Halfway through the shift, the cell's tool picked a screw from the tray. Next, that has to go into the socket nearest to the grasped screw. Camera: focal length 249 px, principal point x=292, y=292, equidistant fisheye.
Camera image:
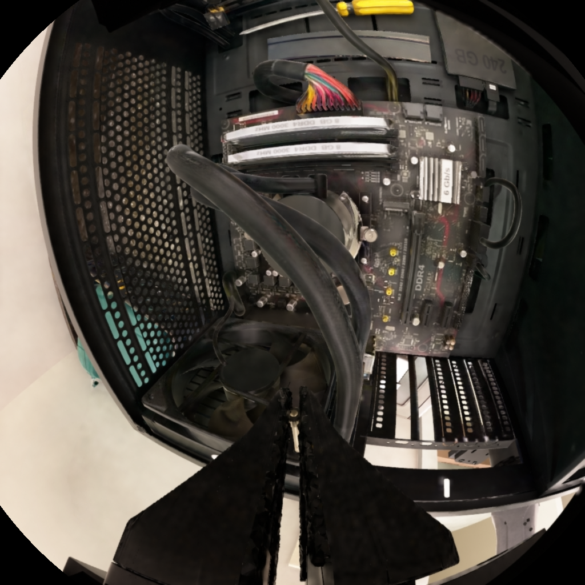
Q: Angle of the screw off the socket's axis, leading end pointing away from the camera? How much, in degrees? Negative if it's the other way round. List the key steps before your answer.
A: Leading end at x=298, y=449
30 mm back along its center line: x=294, y=420
If it were straight, that would be at x=295, y=417
The difference has a component of 3.0 px towards the camera
At about 1.83 px/mm, that's 3.0 / 1.83 = 1.6 mm
Its back end leans asin(1.6 / 30) = 3° that way, so its leading end points away from the camera
=> +3
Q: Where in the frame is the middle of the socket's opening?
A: x=297, y=450
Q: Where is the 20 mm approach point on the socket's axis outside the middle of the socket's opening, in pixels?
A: x=296, y=431
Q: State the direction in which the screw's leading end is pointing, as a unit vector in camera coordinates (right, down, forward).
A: [0.07, 0.88, 0.48]
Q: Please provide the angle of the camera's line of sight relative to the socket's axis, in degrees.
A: 28
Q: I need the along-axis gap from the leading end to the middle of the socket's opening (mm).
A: 2.0
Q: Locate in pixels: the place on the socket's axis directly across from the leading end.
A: x=297, y=449
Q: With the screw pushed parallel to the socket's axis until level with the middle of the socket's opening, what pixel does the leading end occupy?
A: x=298, y=451
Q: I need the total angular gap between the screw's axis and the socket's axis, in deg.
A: 3
